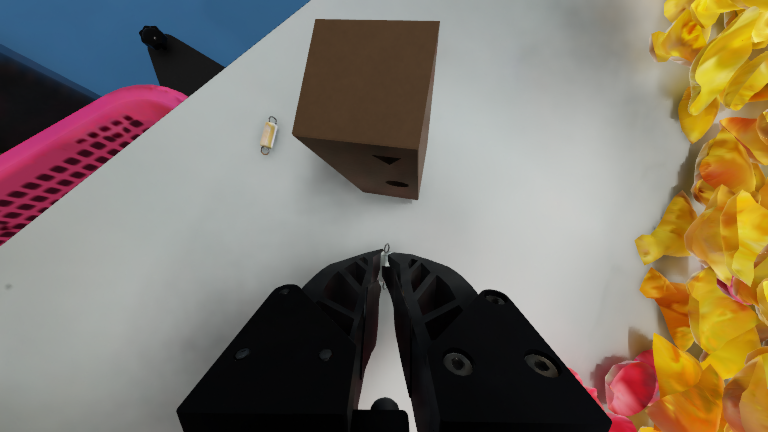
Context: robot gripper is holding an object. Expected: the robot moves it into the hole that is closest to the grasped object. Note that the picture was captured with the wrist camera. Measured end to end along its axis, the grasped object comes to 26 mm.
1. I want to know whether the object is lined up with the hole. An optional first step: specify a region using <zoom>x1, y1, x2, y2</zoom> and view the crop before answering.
<zoom>290, 160, 450, 320</zoom>
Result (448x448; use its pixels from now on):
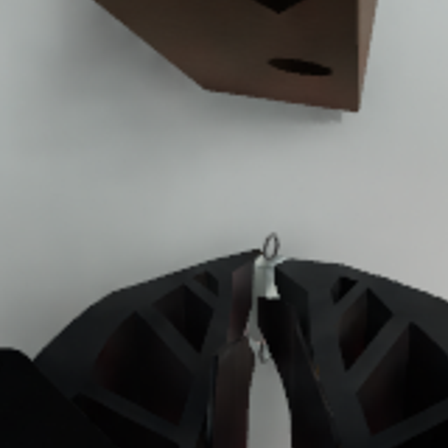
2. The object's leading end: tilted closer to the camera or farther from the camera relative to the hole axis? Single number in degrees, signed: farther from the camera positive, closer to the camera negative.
-13
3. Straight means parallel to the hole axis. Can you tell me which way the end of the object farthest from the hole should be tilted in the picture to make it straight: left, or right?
Left
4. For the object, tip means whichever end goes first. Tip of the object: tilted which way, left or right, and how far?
7° to the left
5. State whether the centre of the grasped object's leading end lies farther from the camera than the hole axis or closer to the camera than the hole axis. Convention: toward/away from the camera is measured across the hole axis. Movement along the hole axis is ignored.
Farther
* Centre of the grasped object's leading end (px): (271, 232)
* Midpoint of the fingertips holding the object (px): (268, 295)
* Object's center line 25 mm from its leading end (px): (266, 356)
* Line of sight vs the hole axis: 78 degrees
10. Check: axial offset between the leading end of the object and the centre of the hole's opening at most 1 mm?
No
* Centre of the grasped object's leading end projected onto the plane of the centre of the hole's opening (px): (298, 75)
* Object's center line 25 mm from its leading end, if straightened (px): (248, 365)
